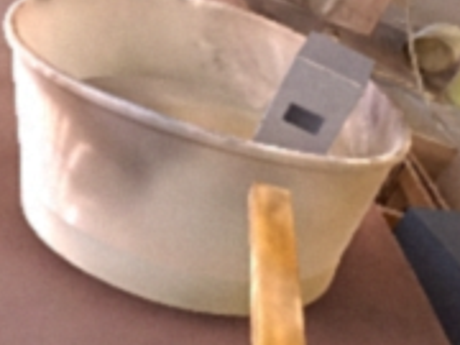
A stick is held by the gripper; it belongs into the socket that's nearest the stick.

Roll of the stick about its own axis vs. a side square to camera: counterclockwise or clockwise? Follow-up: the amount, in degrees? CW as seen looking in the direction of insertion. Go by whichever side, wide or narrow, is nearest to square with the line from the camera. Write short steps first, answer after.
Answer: Across its leading end, its midline runs from (250, 187) to (288, 197)
Square to the camera, that would run from (249, 193) to (289, 191)
So it's rolled about 23° clockwise
Answer: 23° clockwise
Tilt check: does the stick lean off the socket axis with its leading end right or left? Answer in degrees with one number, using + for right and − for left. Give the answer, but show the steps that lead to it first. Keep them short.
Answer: Leading end at (269, 192)
50 mm back along its center line: (276, 306)
If it were straight, that would be at (224, 292)
The difference has a component of 53.3 px right
At about 4.75 px/mm, that's 53.3 / 4.75 = 11.2 mm
Its back end leans asin(11.2 / 50) = 13° that way, so its leading end points left
Answer: -13
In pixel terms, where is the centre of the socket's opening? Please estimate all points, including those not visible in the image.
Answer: (303, 119)
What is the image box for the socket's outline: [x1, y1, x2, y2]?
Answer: [280, 101, 326, 136]
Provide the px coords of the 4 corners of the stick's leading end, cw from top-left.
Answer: (253, 179), (291, 190), (285, 205), (247, 194)
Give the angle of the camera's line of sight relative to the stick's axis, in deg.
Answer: 30
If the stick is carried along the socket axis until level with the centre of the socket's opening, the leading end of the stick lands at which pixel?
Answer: (304, 119)
